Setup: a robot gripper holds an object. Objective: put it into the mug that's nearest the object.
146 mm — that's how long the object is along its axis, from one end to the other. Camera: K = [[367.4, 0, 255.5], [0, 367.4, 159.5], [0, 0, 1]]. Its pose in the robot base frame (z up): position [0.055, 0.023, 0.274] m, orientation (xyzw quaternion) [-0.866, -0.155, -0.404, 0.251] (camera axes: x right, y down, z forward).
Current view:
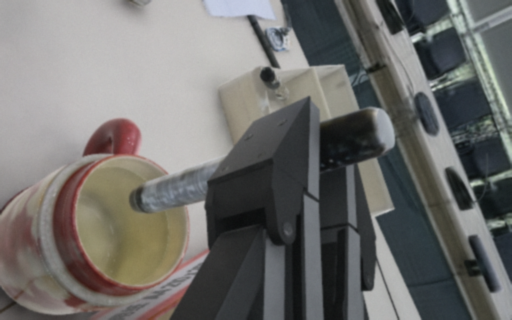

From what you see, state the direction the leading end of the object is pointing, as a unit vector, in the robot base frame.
[0.03, 0.12, -0.99]
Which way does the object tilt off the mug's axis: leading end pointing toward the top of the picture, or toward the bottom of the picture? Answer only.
up
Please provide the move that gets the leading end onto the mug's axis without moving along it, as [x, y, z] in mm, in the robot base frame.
[5.0, -7.9, 0.0]
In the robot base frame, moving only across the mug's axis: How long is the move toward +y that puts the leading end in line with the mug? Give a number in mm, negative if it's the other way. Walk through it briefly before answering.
Move toward the bottom of the picture ≈ 9.3 mm, along [0.66, -0.75, 0.00]
Move away from the viewer ≈ -1.4 mm, along [0.75, 0.66, 0.00]
y: 9.3 × -0.75 + -1.4 × 0.66 = -7.9 mm
So: -7.9
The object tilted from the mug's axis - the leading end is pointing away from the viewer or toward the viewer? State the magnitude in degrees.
6° away
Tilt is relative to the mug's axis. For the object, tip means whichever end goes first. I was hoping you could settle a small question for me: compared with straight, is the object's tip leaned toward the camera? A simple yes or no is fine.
No
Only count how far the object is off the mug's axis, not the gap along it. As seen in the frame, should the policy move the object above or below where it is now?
Below
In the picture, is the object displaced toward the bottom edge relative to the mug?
No
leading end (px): (139, 200)
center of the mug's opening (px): (139, 218)
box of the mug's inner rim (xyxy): [76, 157, 187, 285]
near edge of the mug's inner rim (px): (81, 242)
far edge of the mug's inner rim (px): (182, 200)
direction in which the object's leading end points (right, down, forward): [-0.74, 0.23, 0.63]
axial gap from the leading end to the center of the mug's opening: 4.2 mm
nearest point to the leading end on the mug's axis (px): (143, 216)
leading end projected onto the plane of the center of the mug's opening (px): (135, 202)
